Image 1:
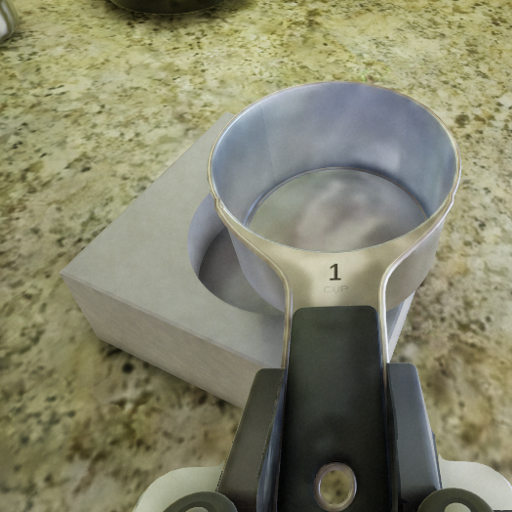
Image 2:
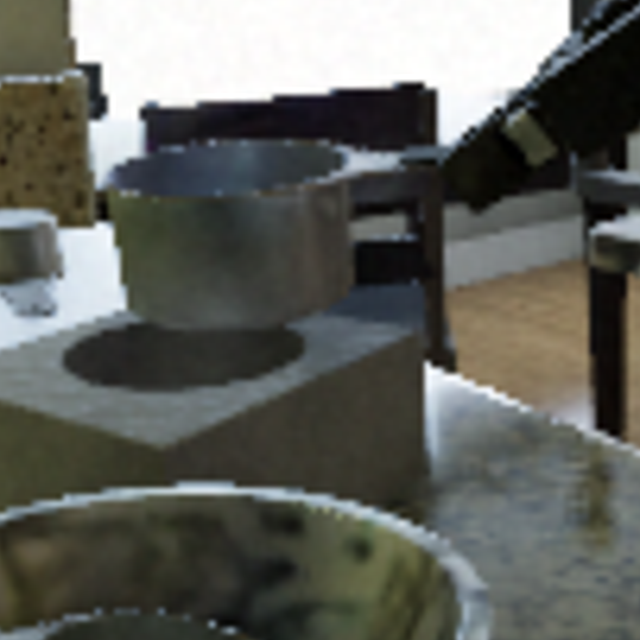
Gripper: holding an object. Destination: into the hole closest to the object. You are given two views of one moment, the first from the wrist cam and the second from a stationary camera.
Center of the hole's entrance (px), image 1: [286, 226]
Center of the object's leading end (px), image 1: [338, 234]
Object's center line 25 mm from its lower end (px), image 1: [336, 192]
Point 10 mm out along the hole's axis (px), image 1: [285, 212]
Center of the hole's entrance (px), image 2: [183, 350]
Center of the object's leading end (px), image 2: [239, 295]
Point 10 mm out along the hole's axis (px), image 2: [181, 322]
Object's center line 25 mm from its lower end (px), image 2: [232, 226]
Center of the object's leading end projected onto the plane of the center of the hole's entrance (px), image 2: [241, 332]
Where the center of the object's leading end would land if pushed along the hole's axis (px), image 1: [336, 253]
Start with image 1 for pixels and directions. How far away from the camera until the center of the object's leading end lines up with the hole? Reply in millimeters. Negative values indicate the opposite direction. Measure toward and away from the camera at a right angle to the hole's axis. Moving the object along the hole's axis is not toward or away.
14.9
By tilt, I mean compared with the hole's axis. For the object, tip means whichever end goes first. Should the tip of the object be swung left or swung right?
It should be swung left.
